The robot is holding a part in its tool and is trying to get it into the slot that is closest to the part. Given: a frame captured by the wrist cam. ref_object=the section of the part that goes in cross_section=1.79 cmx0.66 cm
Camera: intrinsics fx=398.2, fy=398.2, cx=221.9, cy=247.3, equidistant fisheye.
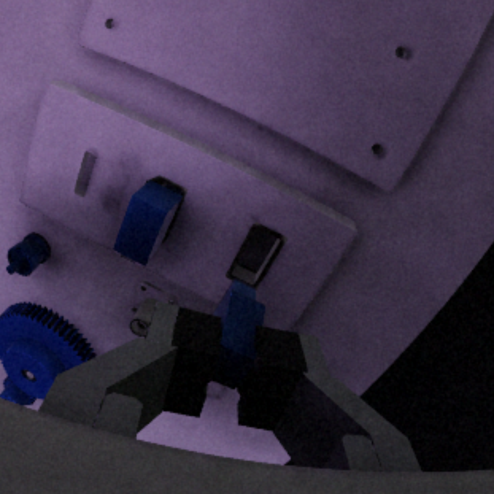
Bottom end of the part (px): (229, 307)
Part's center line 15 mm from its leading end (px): (228, 339)
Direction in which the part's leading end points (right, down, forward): [0.02, -0.38, 0.92]
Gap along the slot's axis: 30.2 mm
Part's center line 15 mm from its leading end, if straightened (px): (218, 342)
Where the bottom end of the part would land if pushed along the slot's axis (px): (244, 256)
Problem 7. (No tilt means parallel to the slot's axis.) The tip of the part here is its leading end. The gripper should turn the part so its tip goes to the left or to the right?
So the tip goes to the right.
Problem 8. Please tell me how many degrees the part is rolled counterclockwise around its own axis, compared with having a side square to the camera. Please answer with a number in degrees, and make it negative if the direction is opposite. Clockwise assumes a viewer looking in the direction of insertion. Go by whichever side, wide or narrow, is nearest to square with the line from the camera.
-28
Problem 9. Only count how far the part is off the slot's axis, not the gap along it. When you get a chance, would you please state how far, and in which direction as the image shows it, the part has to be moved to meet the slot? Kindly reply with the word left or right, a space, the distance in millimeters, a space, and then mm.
right 3.5 mm
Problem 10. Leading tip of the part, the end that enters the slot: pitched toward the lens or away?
Away
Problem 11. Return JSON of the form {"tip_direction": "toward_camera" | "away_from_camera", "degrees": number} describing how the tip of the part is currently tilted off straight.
{"tip_direction": "away_from_camera", "degrees": 6}
